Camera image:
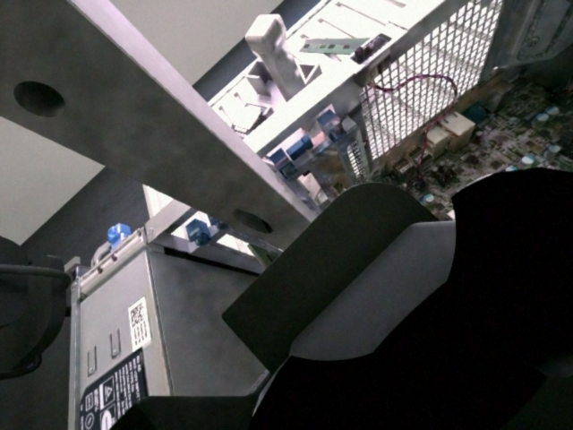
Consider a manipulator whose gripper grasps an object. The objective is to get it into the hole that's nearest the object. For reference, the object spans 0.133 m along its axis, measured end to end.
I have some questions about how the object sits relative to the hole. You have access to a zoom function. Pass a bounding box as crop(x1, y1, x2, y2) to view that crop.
crop(190, 190, 290, 290)
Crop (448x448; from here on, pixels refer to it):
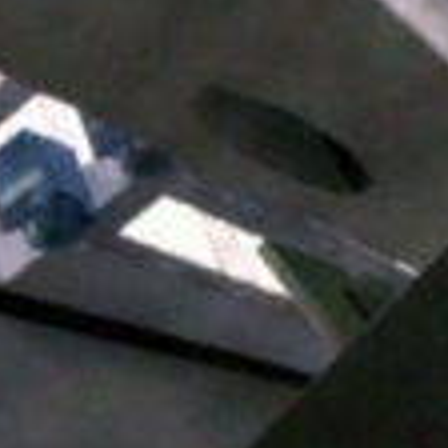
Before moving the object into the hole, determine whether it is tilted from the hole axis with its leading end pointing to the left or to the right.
Left
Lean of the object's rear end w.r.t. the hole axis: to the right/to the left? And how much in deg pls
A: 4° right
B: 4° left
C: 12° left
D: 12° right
D
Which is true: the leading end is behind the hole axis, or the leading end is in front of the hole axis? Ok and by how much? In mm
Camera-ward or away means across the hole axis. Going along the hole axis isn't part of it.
Behind, 9.6 mm
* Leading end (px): (328, 267)
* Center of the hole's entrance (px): (291, 147)
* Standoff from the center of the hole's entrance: 10.0 mm
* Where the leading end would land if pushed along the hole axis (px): (294, 196)
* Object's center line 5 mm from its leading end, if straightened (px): (346, 304)
